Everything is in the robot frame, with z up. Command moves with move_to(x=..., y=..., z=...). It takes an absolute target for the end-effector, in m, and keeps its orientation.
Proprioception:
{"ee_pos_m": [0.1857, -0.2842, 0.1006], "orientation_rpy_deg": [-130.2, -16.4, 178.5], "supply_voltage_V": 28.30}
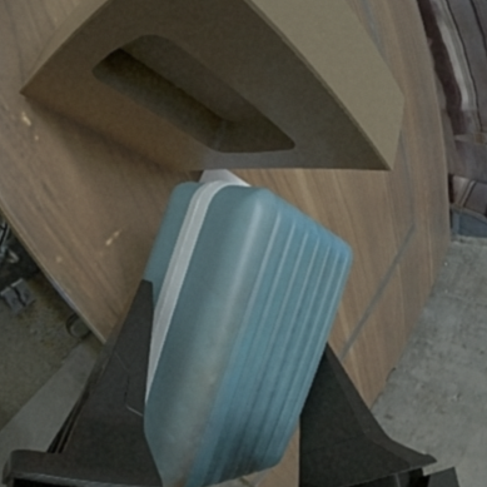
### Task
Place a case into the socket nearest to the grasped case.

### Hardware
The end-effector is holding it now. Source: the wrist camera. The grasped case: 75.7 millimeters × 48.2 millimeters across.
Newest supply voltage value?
28.30 V

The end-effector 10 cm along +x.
move_to(x=0.2857, y=-0.2842, z=0.1006)
